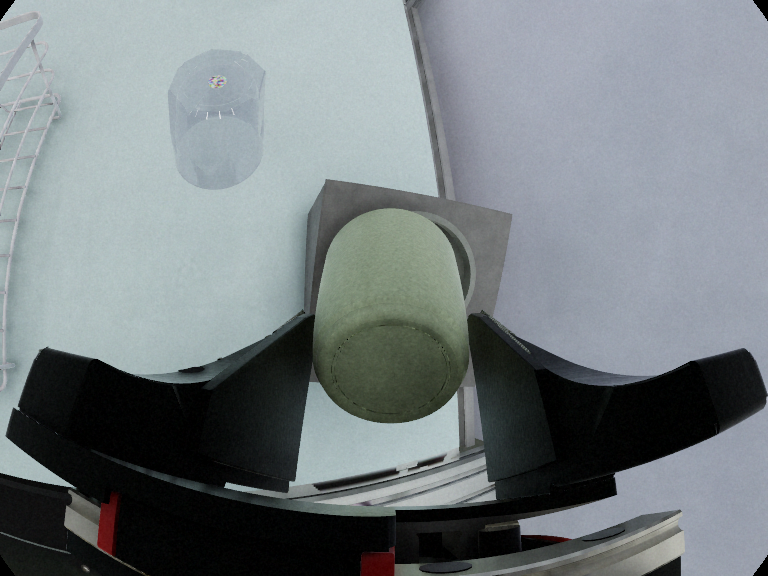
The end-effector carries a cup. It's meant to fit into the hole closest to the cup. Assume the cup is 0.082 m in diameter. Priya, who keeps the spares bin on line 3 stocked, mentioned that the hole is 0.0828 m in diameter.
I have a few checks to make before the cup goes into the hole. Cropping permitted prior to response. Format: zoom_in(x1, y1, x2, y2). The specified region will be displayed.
zoom_in(260, 120, 580, 440)
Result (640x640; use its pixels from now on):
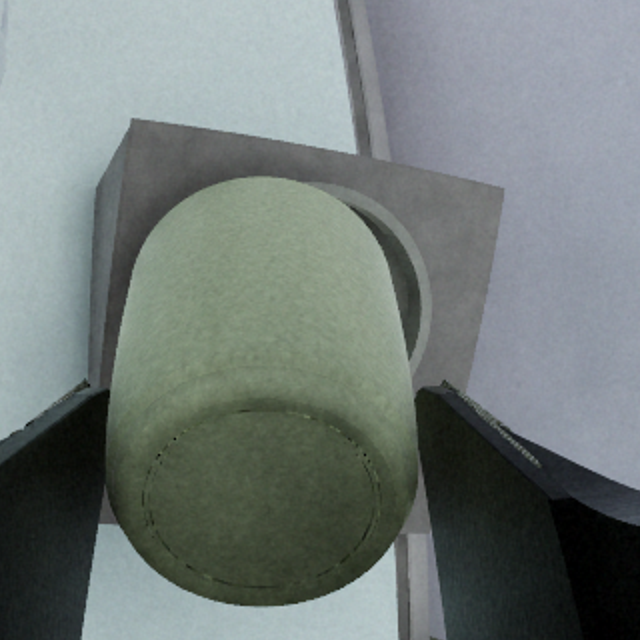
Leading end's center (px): (261, 307)
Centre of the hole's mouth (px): (309, 319)
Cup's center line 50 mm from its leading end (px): (261, 386)
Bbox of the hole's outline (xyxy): [186, 195, 420, 434]
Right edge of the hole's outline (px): (421, 315)
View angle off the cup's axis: 22°
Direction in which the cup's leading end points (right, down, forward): [0.02, -0.42, 0.91]
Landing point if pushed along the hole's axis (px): (253, 301)
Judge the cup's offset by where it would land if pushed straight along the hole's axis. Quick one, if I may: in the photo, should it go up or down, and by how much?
Down, 6.8 mm
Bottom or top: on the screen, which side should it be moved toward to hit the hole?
bottom
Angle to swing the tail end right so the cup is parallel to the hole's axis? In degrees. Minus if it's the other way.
12
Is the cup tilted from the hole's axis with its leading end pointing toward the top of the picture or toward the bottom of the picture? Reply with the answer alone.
Up
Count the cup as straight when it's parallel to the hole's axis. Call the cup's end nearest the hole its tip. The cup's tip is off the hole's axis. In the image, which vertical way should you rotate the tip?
Down
